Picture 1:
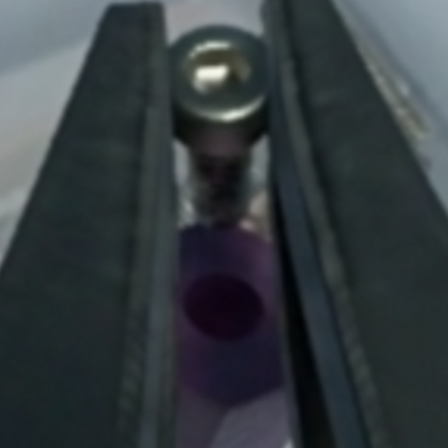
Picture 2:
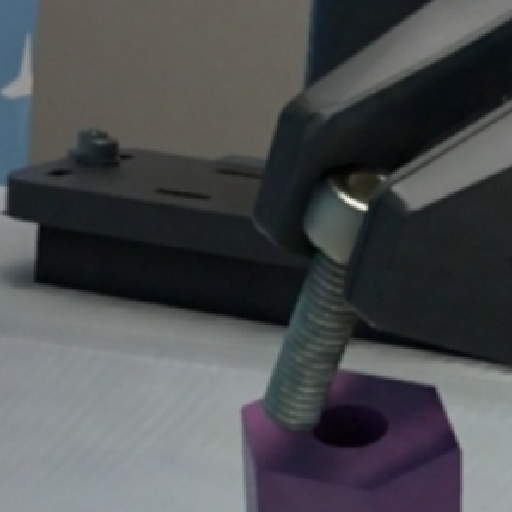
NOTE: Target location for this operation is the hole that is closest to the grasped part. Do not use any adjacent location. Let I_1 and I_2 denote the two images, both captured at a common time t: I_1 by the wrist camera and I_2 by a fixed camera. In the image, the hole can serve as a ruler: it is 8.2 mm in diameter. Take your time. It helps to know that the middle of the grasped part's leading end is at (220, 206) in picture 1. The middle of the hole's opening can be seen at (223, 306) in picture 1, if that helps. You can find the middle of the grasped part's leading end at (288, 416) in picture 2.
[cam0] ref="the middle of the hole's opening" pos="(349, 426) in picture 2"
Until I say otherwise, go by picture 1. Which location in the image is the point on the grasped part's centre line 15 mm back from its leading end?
(219, 138)
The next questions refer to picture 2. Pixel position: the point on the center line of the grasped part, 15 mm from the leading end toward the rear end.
(334, 292)
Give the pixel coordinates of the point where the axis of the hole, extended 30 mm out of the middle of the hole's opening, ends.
(343, 163)
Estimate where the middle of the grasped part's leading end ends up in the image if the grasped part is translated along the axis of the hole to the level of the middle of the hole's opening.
(289, 462)
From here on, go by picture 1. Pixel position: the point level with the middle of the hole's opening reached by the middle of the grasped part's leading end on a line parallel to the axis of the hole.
(209, 237)
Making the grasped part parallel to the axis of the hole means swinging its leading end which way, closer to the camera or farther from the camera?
closer
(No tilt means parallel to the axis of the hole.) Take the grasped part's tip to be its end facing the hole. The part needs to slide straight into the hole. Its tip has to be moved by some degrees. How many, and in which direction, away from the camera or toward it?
17 degrees, toward the camera.
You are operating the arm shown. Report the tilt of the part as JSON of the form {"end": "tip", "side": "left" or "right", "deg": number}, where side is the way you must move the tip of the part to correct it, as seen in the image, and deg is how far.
{"end": "tip", "side": "left", "deg": 8}
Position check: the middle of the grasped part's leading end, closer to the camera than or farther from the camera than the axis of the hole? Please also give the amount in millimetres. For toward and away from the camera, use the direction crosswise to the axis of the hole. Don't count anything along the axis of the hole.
8 mm farther
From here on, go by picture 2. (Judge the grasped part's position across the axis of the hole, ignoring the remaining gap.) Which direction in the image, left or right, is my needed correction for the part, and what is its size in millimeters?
Right, 6 mm
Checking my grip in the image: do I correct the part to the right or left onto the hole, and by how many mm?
Right, 6 mm
